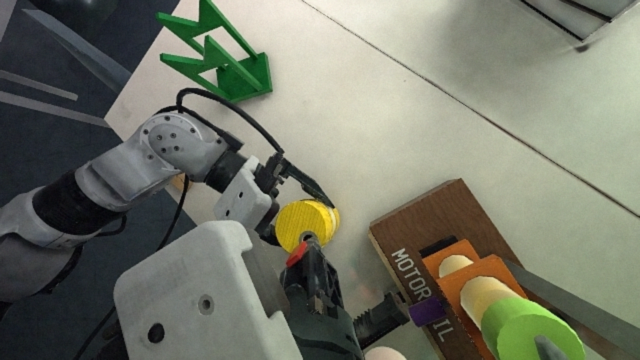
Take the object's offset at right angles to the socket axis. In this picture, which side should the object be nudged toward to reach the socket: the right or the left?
It should be nudged toward the left.

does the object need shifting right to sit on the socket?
no

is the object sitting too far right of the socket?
yes
